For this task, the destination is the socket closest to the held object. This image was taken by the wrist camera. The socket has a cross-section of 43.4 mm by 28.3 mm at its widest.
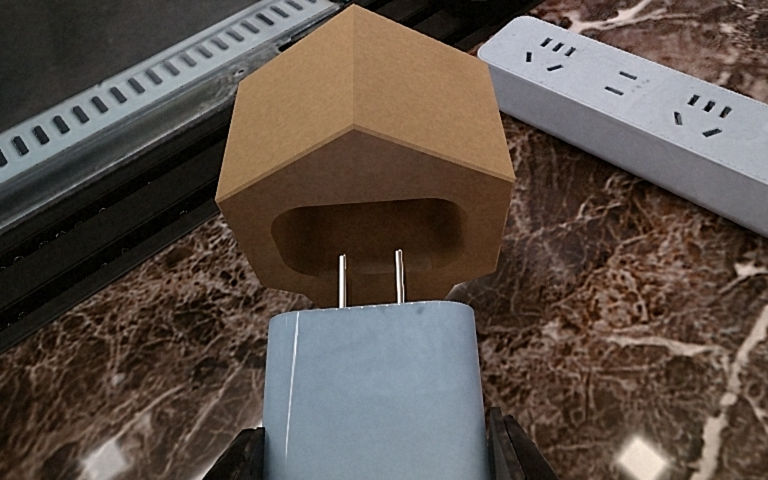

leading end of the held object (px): (373, 254)
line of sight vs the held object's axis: 68 degrees
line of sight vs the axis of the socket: 55 degrees
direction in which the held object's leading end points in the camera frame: [-0.03, -0.91, 0.41]
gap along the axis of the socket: 2 mm
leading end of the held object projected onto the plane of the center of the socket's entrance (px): (372, 245)
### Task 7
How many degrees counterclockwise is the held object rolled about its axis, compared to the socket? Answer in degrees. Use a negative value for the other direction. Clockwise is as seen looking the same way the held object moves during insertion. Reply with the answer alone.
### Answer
7
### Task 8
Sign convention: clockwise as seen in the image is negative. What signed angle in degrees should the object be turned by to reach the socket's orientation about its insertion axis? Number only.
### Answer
-7
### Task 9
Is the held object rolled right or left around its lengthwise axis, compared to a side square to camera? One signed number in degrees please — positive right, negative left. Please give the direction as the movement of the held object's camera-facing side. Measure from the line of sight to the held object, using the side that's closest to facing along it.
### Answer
-11
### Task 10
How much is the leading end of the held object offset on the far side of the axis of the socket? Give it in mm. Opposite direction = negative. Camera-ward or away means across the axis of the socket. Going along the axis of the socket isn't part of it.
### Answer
2
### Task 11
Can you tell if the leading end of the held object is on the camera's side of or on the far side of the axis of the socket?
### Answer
far side
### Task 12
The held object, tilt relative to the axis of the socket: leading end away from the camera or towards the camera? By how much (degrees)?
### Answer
11 degrees towards
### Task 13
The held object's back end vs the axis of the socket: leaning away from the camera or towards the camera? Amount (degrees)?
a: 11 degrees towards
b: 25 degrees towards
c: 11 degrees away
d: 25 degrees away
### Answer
c
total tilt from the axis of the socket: 11 degrees
